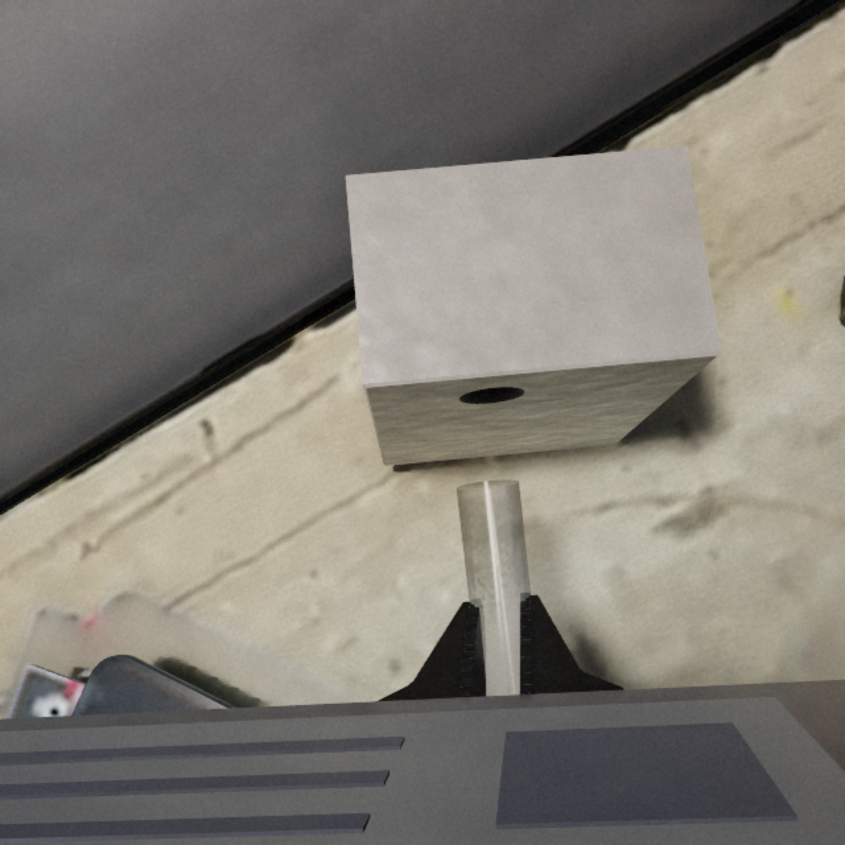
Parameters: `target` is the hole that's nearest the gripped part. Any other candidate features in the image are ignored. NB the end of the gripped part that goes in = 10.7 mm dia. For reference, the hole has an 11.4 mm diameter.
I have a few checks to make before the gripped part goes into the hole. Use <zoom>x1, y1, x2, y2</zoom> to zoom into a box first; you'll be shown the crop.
<zoom>260, 310, 740, 790</zoom>
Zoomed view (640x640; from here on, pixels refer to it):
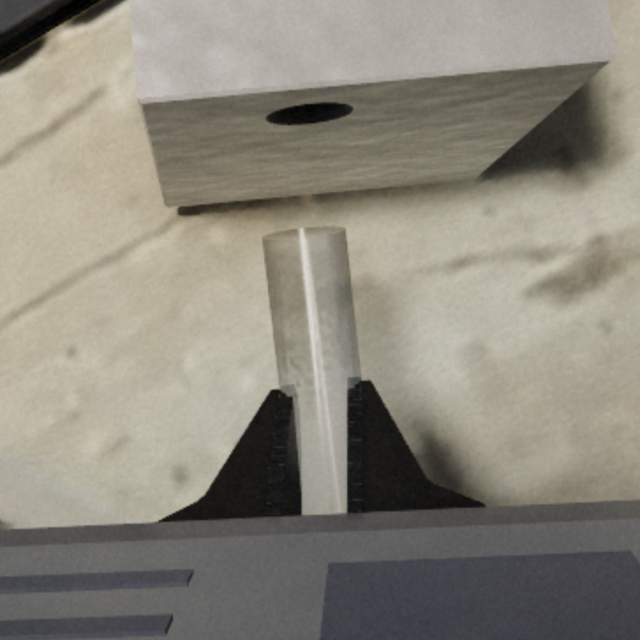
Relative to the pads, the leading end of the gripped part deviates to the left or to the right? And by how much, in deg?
1° left
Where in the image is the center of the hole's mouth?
(309, 114)
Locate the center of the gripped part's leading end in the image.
(303, 233)
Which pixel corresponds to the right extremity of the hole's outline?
(354, 109)
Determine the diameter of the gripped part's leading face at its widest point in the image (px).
84
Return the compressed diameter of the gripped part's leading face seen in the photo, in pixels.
11
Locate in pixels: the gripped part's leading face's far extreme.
(304, 238)
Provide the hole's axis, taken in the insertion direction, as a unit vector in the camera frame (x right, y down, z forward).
[-0.09, -0.97, 0.20]
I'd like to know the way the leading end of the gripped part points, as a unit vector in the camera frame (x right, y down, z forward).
[-0.10, -0.97, 0.20]
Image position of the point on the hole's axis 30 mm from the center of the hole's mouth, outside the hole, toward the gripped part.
(336, 347)
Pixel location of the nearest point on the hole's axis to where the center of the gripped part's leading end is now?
(322, 229)
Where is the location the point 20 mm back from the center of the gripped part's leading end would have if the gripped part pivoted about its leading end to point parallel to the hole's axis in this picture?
(321, 391)
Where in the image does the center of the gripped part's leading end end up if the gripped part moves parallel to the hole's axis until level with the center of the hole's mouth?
(291, 119)
